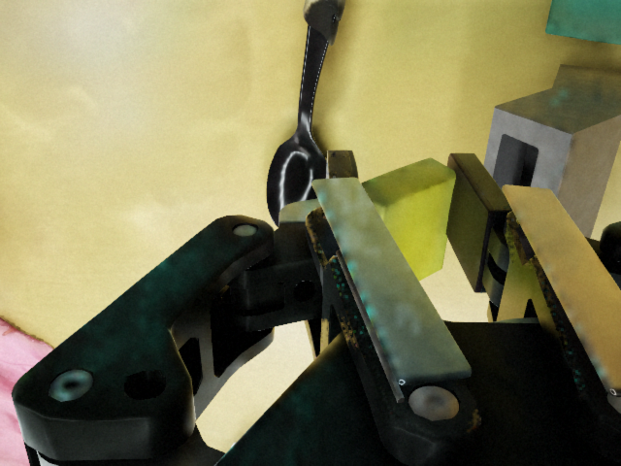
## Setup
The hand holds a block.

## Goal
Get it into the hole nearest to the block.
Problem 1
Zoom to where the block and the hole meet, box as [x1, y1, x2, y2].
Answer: [351, 0, 621, 270]
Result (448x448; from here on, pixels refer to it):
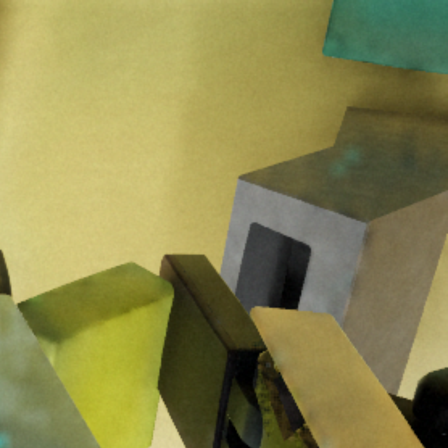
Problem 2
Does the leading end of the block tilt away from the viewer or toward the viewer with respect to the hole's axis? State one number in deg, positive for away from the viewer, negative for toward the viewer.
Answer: -1
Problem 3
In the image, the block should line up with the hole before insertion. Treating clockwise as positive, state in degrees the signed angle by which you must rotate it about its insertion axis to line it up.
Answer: -2°
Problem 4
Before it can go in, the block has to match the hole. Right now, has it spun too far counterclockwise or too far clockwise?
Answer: clockwise
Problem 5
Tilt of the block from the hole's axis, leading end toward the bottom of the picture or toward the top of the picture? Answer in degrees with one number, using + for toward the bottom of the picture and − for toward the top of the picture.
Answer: -2
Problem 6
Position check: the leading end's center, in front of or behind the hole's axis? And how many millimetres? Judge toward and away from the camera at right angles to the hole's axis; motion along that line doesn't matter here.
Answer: 6.2 mm in front
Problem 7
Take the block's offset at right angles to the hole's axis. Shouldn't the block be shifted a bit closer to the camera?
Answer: No
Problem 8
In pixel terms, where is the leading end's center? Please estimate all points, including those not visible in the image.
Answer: [143, 354]
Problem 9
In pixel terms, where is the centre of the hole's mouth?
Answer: [262, 314]
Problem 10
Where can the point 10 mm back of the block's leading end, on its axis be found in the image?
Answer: [102, 373]
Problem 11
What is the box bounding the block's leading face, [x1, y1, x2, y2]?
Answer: [106, 257, 185, 445]
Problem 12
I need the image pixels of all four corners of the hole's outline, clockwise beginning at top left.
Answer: [249, 220], [313, 244], [274, 405], [218, 376]
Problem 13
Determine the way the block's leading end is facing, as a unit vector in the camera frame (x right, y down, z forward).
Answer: [0.78, -0.34, 0.52]
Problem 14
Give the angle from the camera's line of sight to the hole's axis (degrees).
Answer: 39
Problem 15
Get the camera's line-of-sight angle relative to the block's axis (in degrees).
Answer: 47
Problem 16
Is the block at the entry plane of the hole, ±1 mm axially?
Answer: No
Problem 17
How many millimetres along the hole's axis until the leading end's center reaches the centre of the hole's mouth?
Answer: 39.9 mm
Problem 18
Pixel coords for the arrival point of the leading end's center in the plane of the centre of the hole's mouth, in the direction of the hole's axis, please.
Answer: [282, 294]
